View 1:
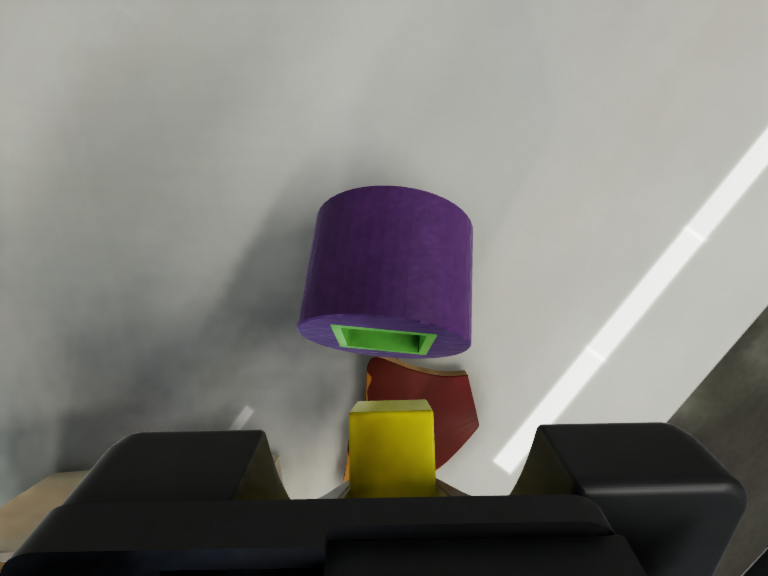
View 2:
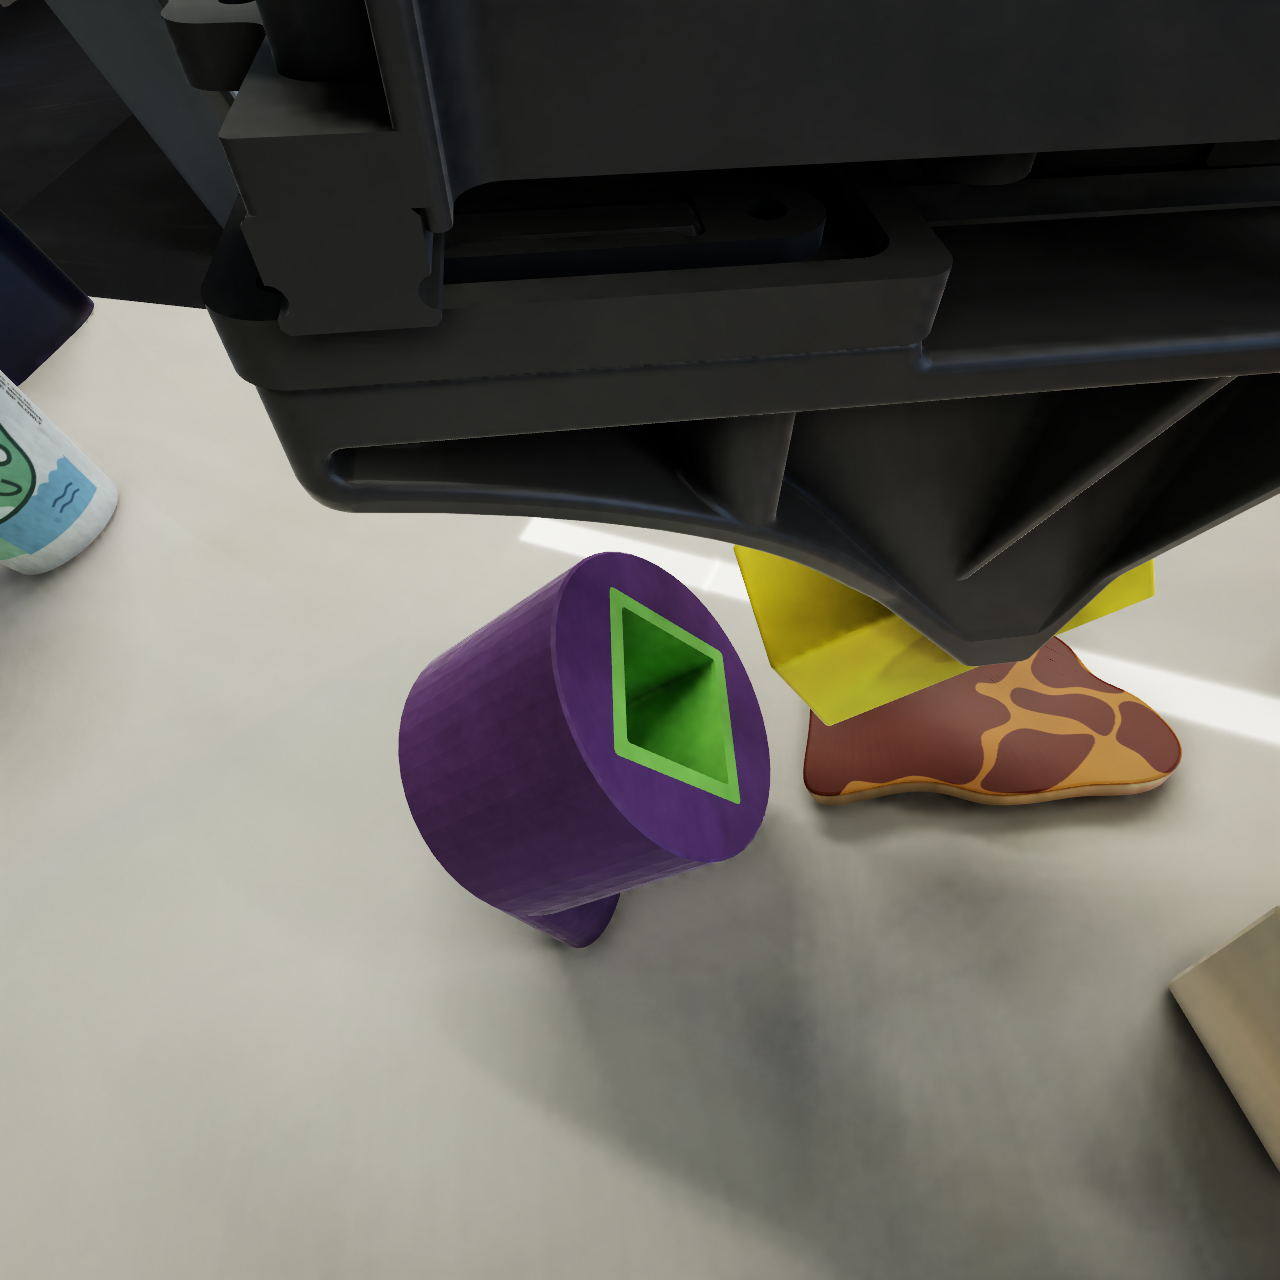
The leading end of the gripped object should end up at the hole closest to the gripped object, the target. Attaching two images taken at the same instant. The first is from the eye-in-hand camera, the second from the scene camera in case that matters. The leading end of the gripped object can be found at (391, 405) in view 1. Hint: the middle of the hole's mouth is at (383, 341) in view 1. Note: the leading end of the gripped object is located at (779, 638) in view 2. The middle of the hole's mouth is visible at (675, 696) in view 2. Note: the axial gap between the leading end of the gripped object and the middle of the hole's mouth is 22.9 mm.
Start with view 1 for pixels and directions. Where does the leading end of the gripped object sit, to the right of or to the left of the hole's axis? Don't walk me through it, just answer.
right
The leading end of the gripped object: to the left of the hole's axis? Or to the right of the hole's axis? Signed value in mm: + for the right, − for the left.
5.3
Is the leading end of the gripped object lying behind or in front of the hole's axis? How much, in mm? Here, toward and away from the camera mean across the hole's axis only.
behind, 5.0 mm
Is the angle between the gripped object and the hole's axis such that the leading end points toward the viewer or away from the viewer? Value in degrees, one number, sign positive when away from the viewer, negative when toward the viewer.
-12
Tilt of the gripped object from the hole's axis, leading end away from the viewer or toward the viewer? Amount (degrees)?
toward, 12°
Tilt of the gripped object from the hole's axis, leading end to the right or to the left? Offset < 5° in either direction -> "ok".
left
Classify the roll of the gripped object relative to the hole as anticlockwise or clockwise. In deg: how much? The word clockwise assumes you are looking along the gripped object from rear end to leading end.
anticlockwise, 2°
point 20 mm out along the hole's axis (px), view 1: (378, 394)
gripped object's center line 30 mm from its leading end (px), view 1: (394, 490)
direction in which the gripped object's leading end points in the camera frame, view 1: [-0.03, -0.99, 0.16]
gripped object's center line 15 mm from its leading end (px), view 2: (852, 604)
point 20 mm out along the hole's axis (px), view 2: (756, 657)
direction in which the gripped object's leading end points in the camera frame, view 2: [-0.84, 0.42, 0.34]
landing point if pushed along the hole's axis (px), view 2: (689, 682)
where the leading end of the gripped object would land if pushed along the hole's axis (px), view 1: (396, 345)
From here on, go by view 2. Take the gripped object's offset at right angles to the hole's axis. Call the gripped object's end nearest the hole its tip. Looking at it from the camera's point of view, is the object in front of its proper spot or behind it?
behind
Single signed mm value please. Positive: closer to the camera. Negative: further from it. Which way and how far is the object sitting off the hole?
-7.2
